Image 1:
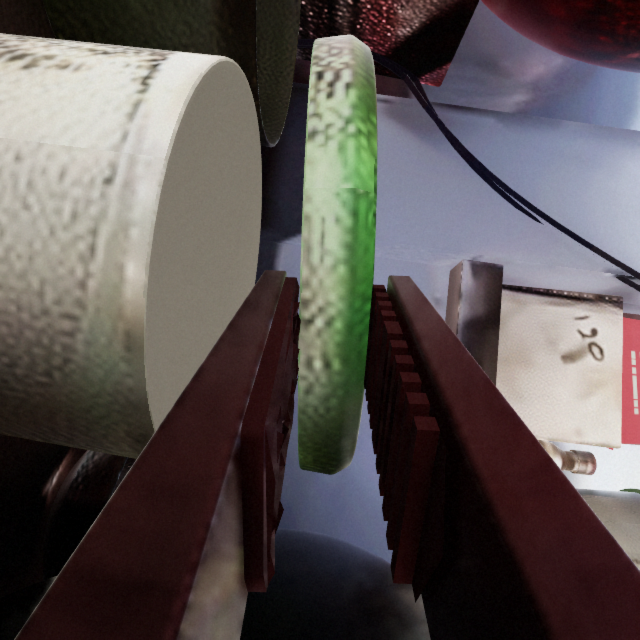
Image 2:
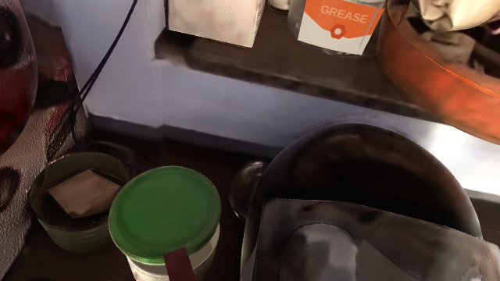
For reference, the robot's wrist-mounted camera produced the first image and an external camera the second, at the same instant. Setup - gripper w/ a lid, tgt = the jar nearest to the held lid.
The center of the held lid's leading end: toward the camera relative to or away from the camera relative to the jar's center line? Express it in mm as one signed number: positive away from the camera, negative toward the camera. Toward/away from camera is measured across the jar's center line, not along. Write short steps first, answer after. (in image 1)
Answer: Image 1: leading end at [309, 267], jar at [225, 272]
Image 2: leading end at [167, 213], jar at [172, 227]
Let g be the gap along the axis, d the offset away from image 1's camera, and s the offset downward in image 1
s ≈ -5.2 mm
In image 1 it looks 25.1 mm out along the axis: 0.97 g + 0.23 d = 25.1
In image 2 it looks 16.2 mm out along the axis: 0.47 g + 0.88 d - 0.08 s = 16.2
Solving: g = 24.8 mm, d = 4.7 mm
=> 4.7

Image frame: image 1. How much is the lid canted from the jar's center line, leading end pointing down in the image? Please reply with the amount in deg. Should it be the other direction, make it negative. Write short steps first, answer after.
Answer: Leading end at [309, 267]
10 mm back along its center line: [341, 268]
If it were straight, that would be at [341, 271]
The difference has a component of 3.3 px up in the image
At about 3.23 px/mm, that's 3.3 / 3.23 = 1.0 mm
Its tail end leans asin(1.0 / 10) = 6° that way, so its leading end points down in the image
=> 6

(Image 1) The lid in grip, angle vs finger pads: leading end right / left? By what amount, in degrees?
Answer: 90° left

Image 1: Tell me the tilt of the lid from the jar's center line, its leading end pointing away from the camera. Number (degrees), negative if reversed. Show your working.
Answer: If it were straight, the lid would be seen about 87° from end-on
It's seen about 88° from end-on
Its tail end leans 88 - 87 = 1° away from the camera, so its leading end points toward the camera
=> -1

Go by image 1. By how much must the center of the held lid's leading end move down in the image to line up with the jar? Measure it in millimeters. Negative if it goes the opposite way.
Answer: 5.2

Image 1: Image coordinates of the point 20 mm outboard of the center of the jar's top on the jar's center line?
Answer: [291, 281]

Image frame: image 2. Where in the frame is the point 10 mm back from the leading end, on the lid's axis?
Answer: [166, 208]

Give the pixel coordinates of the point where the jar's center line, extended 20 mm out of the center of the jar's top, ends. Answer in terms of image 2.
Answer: [172, 219]

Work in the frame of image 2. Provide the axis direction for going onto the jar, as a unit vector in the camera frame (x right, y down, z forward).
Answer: [-0.16, 0.68, 0.72]

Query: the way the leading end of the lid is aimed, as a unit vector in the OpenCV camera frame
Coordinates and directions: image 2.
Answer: [-0.05, 0.69, 0.72]

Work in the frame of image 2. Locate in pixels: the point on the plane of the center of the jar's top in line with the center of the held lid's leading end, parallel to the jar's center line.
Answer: [167, 224]

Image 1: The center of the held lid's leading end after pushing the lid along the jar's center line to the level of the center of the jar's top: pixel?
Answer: [231, 256]

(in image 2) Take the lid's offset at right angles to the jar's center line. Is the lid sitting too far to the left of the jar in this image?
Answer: Yes

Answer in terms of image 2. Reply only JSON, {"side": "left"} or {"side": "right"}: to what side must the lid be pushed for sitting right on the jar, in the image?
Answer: {"side": "right"}

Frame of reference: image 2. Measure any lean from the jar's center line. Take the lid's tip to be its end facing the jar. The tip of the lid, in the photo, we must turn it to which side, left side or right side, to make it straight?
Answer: left
